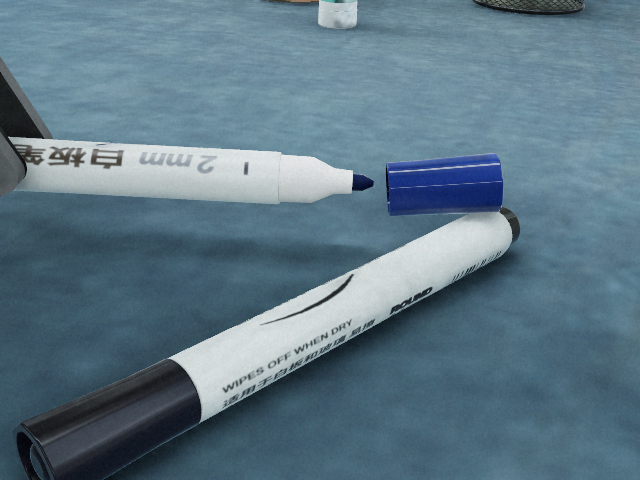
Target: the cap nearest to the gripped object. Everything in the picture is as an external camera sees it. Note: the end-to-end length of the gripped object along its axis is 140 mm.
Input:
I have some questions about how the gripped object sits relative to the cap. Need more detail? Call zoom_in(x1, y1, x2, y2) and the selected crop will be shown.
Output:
zoom_in(270, 90, 440, 260)
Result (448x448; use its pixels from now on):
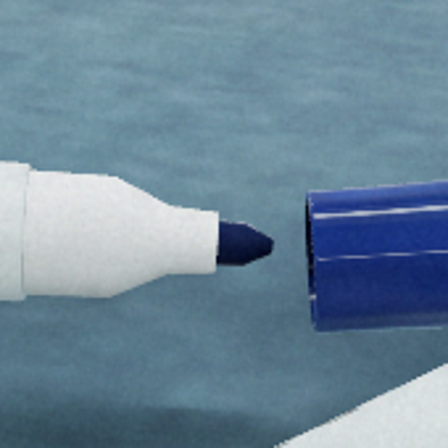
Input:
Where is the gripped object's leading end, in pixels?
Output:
(272, 246)
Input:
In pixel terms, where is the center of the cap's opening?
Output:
(310, 262)
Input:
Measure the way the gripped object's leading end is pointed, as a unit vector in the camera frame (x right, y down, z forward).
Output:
[1.00, 0.05, 0.00]
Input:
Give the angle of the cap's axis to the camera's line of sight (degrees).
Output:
87°
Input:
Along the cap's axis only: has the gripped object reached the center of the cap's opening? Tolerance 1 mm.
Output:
no
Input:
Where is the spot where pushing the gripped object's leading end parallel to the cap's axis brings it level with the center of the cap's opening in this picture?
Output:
(309, 243)
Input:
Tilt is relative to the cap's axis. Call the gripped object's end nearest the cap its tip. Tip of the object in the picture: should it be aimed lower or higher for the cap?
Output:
higher
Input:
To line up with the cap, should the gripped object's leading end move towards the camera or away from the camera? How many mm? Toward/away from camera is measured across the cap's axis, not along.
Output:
Hard to tell from this view: probably between 11.0 mm towards and 11.0 mm away. A closer look or another angle would help.
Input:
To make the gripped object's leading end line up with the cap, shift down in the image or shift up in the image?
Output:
down
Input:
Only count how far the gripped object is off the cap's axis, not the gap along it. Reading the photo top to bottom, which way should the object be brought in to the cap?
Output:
Toward the bottom
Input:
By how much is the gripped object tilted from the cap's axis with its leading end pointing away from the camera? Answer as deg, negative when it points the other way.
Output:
2
